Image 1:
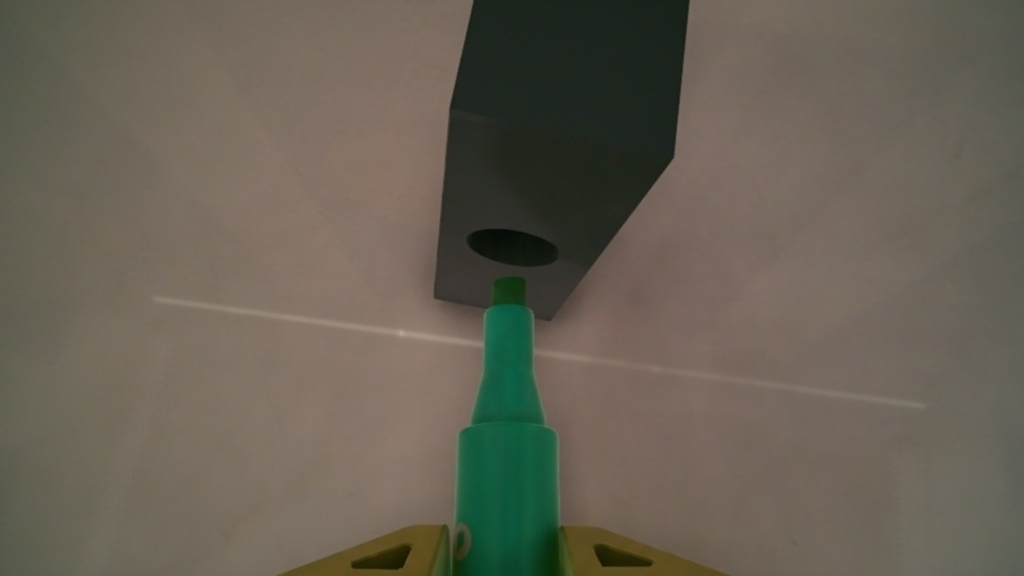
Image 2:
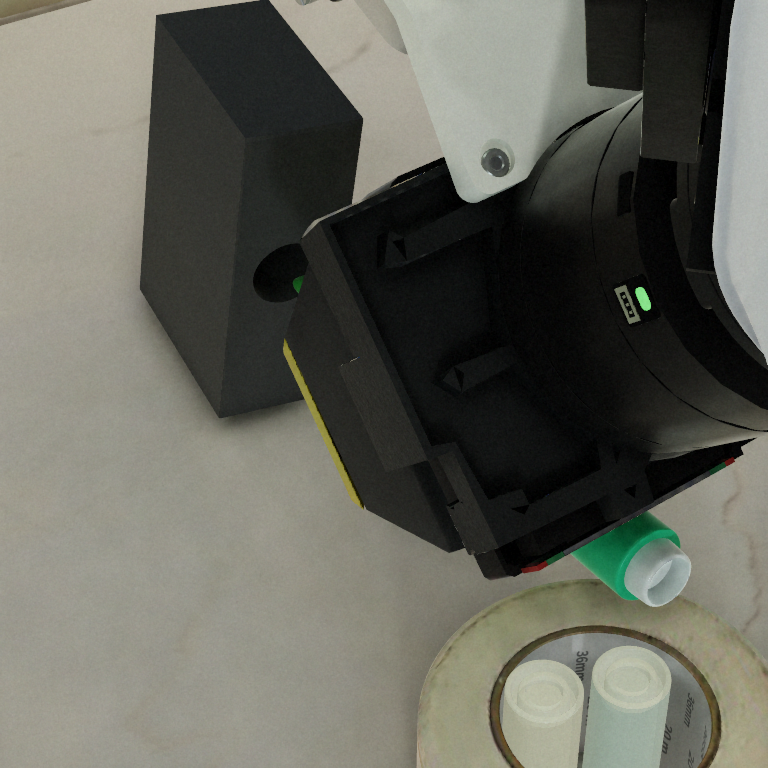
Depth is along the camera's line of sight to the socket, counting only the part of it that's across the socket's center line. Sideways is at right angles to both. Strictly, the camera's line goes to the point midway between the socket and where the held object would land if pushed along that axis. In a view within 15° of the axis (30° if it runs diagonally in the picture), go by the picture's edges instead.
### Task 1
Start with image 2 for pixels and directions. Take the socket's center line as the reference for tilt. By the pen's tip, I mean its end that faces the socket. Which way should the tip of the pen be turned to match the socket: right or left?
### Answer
Right
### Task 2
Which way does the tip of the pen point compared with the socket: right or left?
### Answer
Left
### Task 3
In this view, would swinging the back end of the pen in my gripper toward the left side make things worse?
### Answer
No
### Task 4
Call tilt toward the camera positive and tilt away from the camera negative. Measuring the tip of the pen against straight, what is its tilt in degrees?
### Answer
-3°
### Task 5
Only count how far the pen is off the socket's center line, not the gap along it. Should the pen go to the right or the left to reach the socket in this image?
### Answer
The left
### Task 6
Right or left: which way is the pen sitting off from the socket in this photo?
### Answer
right
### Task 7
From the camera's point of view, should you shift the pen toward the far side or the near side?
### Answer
The far side
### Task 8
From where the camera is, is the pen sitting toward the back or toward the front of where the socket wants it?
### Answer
front
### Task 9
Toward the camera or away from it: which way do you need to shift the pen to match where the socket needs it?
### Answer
Away
